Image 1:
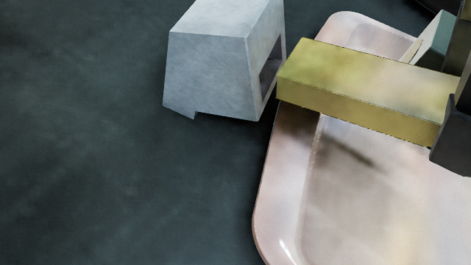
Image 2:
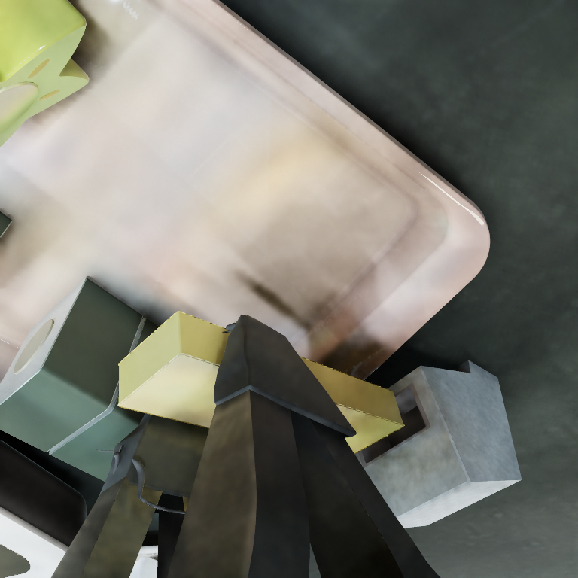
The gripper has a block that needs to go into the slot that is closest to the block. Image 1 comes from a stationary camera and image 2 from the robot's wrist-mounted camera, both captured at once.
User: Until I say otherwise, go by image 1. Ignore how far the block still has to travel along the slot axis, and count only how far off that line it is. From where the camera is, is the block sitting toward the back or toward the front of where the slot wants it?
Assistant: back

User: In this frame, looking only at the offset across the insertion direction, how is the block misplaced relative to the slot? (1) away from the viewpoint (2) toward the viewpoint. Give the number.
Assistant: 1

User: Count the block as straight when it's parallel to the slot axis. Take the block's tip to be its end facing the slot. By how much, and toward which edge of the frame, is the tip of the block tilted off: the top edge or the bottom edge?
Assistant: 9° toward the top edge

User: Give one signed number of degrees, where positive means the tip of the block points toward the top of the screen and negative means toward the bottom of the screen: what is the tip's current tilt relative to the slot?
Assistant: 9
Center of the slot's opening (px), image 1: [271, 67]
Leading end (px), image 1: [288, 66]
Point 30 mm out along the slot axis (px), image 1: [356, 76]
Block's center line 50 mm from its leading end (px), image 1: [433, 108]
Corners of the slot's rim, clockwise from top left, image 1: [280, 32], [282, 60], [262, 102], [259, 75]
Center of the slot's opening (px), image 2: [387, 426]
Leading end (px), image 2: [368, 426]
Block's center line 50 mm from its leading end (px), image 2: [239, 387]
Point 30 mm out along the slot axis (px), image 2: [313, 422]
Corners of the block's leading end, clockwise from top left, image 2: [335, 426], [394, 391], [406, 426], [343, 460]
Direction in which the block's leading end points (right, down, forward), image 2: [0.72, 0.33, 0.61]
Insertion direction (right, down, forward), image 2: [0.77, 0.18, 0.61]
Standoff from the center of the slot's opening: 5.8 mm
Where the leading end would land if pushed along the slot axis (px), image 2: [381, 427]
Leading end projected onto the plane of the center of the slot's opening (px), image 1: [273, 65]
